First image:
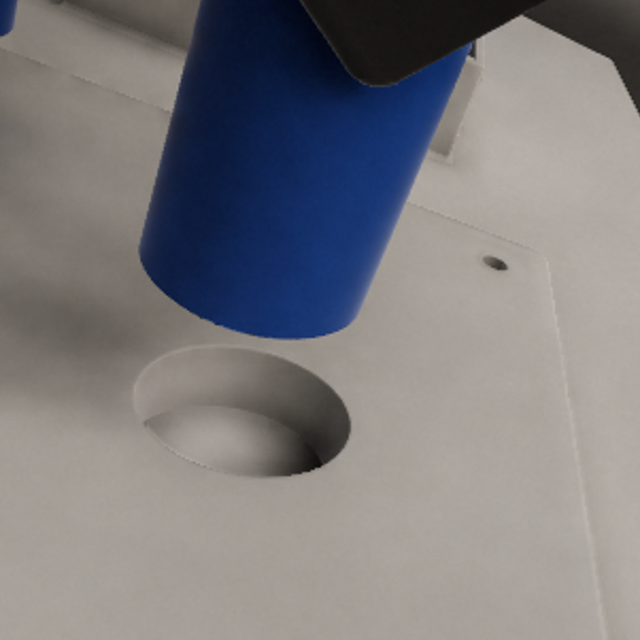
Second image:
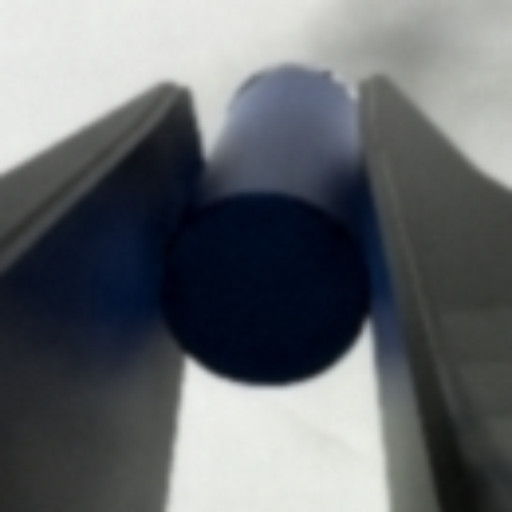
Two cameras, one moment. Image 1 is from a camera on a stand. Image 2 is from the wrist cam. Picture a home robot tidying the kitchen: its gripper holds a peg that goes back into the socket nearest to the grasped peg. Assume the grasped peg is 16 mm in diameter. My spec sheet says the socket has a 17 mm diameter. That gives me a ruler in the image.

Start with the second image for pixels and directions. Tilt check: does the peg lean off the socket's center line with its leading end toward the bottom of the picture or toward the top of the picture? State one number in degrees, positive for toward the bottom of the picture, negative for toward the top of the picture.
1
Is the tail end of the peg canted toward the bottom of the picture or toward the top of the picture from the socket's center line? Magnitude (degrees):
1° up
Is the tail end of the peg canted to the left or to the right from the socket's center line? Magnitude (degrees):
3° left
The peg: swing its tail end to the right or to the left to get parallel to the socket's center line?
Right
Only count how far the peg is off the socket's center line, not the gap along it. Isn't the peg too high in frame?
Yes
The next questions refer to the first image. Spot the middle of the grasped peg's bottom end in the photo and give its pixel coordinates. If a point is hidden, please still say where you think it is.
(256, 276)
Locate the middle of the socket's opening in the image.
(249, 406)
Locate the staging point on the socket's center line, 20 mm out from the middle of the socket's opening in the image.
(315, 210)
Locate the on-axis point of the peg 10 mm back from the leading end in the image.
(293, 167)
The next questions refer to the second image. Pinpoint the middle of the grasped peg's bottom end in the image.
(296, 136)
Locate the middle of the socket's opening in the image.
(295, 130)
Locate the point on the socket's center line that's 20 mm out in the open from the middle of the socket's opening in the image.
(297, 177)
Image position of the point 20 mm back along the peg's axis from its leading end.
(285, 186)
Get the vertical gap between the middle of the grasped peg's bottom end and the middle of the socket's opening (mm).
13.8
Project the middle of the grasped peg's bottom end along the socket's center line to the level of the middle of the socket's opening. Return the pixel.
(295, 106)
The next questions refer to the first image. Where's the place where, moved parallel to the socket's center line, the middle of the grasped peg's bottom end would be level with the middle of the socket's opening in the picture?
(213, 410)
